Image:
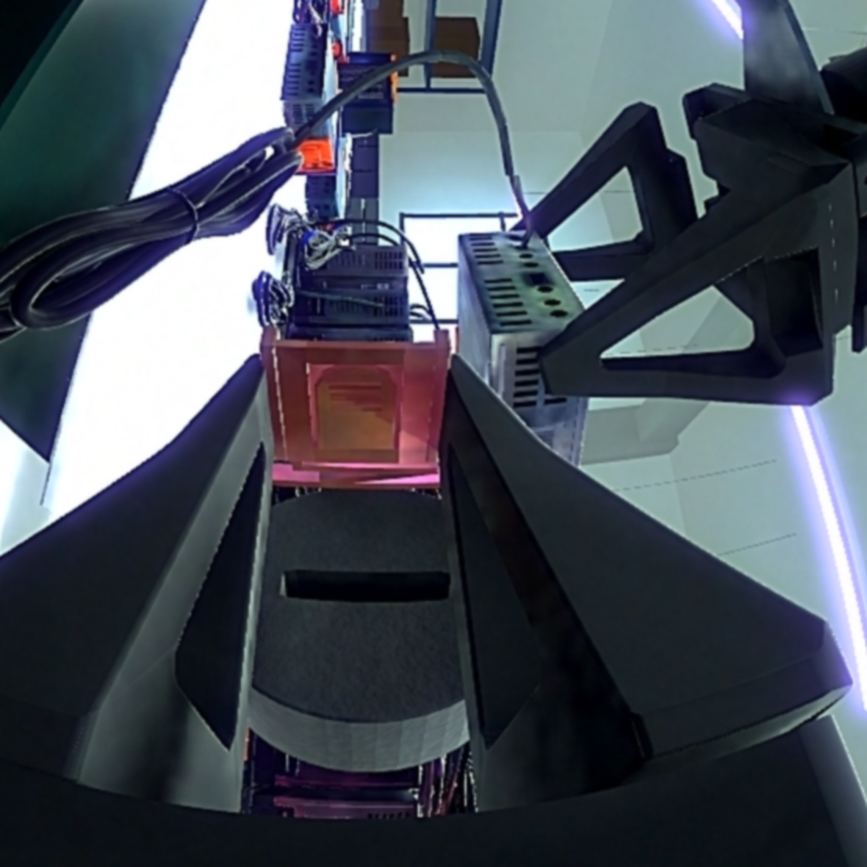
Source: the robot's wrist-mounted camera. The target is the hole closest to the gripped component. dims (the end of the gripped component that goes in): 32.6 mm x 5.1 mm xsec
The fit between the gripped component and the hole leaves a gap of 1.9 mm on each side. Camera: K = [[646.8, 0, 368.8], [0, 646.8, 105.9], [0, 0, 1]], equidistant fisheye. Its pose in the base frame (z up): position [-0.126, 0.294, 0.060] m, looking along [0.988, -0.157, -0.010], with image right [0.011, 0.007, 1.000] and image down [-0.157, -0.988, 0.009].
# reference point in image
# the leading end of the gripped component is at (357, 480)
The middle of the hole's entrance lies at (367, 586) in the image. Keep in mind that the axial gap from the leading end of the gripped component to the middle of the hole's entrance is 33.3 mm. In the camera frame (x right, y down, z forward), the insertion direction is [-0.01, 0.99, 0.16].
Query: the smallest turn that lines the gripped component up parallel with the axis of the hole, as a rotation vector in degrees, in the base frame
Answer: [0, 0, -11]
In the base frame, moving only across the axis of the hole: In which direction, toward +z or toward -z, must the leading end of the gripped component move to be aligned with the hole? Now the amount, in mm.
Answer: +z, 2 mm
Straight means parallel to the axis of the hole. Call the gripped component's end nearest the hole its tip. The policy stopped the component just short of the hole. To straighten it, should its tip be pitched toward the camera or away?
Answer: Its tip should be pitched toward the camera.
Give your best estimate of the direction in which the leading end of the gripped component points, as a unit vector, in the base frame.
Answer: [0.19, -0.98, 0.00]
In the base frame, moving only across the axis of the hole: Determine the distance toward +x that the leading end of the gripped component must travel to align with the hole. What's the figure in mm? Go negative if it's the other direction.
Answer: 0
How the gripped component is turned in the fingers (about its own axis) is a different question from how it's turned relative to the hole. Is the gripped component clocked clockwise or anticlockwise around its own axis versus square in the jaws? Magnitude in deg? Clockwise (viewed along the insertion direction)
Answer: clockwise, 1.5°
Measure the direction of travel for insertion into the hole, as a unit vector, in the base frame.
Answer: [0.00, -1.00, 0.00]
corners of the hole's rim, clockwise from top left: (283, 568), (451, 570), (454, 600), (278, 598)
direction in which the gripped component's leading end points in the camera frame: [0.00, 0.94, 0.34]
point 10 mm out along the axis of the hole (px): (367, 558)
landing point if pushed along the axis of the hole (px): (357, 587)
